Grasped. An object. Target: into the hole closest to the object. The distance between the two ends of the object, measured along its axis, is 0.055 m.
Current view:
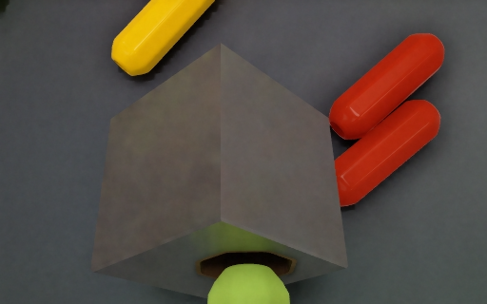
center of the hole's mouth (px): [245, 267]
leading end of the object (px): [247, 270]
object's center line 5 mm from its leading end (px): [248, 292]
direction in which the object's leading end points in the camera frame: [-0.01, -0.86, 0.51]
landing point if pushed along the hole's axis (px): [247, 264]
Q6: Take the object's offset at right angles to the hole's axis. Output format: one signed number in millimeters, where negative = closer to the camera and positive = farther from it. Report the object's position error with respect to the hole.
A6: -1.9
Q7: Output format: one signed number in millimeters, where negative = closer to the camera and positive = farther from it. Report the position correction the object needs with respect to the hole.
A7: 1.9
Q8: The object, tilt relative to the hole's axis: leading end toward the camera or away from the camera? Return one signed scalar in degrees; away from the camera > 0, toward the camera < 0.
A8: 0
